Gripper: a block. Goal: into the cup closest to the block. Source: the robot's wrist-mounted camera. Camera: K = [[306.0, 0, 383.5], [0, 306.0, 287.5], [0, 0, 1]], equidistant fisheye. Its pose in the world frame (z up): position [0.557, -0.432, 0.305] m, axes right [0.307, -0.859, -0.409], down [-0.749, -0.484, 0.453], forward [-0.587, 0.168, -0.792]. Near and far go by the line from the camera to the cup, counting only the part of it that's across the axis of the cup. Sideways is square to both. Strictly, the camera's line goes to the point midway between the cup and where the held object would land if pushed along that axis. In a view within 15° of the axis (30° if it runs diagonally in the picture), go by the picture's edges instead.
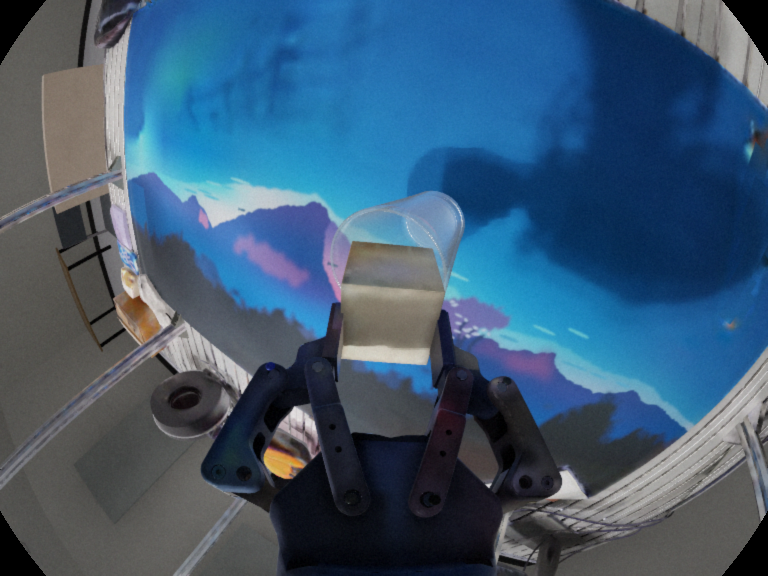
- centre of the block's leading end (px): [388, 279]
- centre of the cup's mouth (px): [384, 270]
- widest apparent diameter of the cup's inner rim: 122 px
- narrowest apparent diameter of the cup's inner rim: 100 px
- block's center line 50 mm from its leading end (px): [388, 328]
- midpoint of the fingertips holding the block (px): [388, 314]
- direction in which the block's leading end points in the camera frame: [0.01, -0.53, 0.85]
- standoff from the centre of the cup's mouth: 13.0 mm
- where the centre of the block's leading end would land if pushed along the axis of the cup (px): [396, 271]

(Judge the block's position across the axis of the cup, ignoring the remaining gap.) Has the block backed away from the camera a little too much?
No

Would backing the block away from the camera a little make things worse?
No

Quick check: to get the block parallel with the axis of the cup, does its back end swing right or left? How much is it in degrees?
left, 20 degrees

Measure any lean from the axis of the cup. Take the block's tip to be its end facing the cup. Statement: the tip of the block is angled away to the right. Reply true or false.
false

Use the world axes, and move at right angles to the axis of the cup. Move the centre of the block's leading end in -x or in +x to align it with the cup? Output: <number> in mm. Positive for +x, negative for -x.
-4.6

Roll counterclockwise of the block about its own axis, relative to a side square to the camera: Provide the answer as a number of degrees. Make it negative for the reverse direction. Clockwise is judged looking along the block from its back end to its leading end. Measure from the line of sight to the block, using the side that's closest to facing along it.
-6

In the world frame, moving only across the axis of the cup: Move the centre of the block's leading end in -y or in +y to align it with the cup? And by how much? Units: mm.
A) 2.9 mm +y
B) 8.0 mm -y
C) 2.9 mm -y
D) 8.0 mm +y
D

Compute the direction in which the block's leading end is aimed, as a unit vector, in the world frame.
[-0.09, 0.39, -0.92]

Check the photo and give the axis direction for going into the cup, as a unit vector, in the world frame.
[0.00, 0.00, -1.00]
